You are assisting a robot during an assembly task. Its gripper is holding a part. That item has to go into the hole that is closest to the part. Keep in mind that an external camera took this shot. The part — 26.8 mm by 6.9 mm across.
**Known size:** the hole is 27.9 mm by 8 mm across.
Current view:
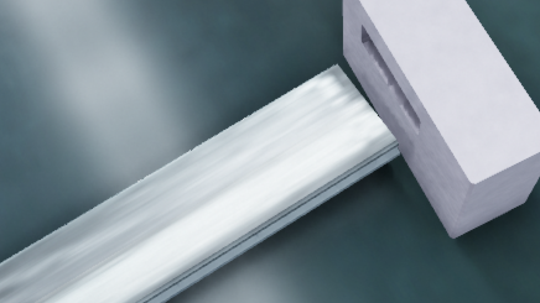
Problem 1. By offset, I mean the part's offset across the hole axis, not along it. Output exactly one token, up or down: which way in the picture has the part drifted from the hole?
down

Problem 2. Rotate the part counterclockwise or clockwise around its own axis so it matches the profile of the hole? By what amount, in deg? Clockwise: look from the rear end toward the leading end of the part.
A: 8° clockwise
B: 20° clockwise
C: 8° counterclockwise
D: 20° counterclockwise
A

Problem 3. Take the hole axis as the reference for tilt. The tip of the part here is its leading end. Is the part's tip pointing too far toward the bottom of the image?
No

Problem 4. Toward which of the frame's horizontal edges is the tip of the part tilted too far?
Toward the top edge

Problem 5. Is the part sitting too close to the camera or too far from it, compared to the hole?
Too far

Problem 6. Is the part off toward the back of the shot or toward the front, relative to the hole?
Toward the back

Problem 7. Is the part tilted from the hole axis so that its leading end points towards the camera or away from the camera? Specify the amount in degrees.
Towards, 1°
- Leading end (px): (367, 108)
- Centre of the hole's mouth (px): (389, 79)
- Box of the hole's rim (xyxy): [361, 23, 420, 136]
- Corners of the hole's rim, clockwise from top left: (361, 23), (420, 121), (418, 136), (361, 41)
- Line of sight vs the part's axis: 78°
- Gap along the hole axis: 5.8 mm
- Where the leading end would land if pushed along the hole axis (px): (389, 98)
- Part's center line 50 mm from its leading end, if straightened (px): (168, 199)
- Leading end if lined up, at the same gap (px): (366, 89)
